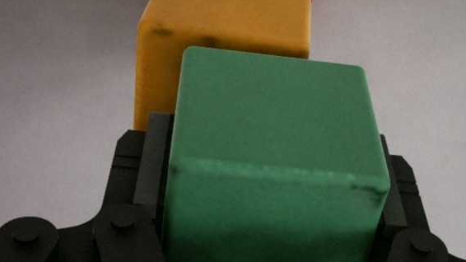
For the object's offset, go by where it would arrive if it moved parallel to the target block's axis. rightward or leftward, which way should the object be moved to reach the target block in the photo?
leftward
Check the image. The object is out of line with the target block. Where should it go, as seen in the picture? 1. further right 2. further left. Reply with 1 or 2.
2
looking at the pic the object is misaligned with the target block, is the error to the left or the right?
to the right
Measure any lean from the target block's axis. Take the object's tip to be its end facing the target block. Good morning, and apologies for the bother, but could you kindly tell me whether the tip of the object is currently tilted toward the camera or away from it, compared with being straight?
Toward
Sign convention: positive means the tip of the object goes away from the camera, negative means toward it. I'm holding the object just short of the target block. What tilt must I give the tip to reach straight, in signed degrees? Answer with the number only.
3
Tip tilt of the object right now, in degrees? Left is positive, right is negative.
+5°
